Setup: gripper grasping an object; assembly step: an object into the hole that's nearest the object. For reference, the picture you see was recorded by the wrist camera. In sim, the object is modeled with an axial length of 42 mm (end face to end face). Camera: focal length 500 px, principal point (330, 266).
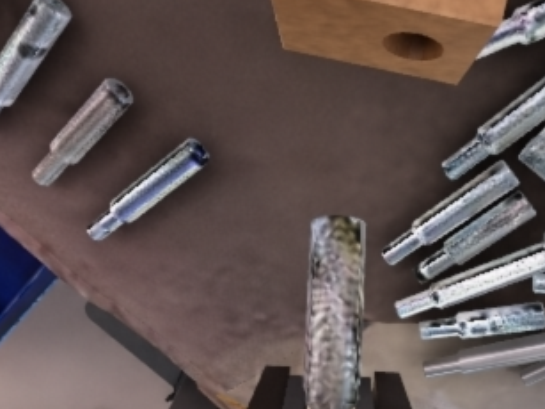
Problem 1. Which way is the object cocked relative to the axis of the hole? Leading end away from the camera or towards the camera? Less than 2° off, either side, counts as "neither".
away
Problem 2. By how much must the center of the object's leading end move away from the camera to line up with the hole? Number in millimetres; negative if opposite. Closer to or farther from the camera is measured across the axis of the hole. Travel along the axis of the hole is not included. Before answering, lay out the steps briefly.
Leading end at (338, 221), hole at (412, 47)
Gap along the axis ≈ 29.0 mm
Pushed straight in, it lands at (375, 43)
Its miss has a component of 3.9 px away from the camera
Scale that way ≈ 2.69 px/mm
Offset = 3.9 / 2.69 = 1.4 mm
Answer: -1.4
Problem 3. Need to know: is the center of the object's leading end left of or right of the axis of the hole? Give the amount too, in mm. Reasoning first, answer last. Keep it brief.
Leading end at (338, 221), hole at (412, 47)
Gap along the axis ≈ 29.0 mm
Pushed straight in, it lands at (375, 43)
Its miss has a component of 37.2 px left
Scale that way ≈ 6.31 px/mm
Offset = 37.2 / 6.31 = 5.9 mm
Answer: left, 5.9 mm
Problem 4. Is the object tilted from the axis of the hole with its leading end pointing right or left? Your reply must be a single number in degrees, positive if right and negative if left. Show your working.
Leading end at (338, 221)
20 mm back along its center line: (333, 346)
If it were straight, that would be at (313, 342)
The difference has a component of 20.6 px right
At about 6.26 px/mm, that's 20.6 / 6.26 = 3.3 mm
Its rear end leans asin(3.3 / 20) = 9° that way, so its leading end points left
Answer: -9
